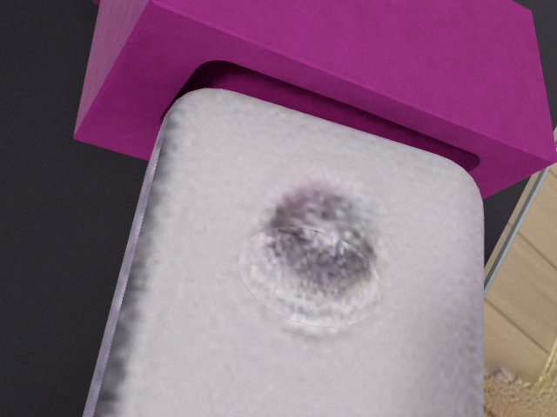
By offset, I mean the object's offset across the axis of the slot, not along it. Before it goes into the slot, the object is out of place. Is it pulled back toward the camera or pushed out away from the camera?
Pulled back
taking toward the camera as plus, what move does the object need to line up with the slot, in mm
-6.8 mm
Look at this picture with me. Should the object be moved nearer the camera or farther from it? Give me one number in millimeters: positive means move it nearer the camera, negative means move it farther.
-6.8 mm
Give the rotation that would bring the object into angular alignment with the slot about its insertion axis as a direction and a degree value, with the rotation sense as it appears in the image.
clockwise 11 deg
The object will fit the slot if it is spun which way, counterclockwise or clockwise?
clockwise
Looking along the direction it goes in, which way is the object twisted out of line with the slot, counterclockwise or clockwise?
It's twisted 11° counterclockwise out of line.
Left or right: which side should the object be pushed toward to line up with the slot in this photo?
right
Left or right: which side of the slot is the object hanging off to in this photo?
left
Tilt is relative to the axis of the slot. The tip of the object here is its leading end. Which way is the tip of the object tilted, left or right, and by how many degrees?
Right, 6 degrees
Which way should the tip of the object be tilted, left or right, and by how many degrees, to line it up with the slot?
Left, 6 degrees
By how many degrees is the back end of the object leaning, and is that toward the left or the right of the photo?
6°, toward the left.
